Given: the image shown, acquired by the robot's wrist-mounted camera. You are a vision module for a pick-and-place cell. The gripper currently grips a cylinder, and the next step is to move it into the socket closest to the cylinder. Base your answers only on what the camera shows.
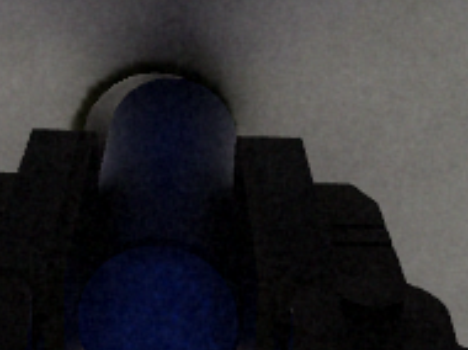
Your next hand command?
Tilt the cylinder's tail end 5.3° right, pivoting on its leading end. Shift the cylinder 2.4 mm left and 1.4 mm away from the camera. Then guide it straight in.
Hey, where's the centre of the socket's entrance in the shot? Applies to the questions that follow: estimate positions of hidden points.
(153, 141)
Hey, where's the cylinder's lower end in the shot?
(172, 137)
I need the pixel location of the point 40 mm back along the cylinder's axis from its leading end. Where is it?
(162, 276)
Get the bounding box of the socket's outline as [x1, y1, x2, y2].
[83, 74, 223, 206]
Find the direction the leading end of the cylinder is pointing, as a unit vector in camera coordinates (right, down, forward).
[0.05, -0.25, 0.97]
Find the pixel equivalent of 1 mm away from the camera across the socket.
7.4
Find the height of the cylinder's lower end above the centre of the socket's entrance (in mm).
3.4 mm
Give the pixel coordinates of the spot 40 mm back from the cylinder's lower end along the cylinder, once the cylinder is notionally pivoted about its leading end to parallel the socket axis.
(202, 281)
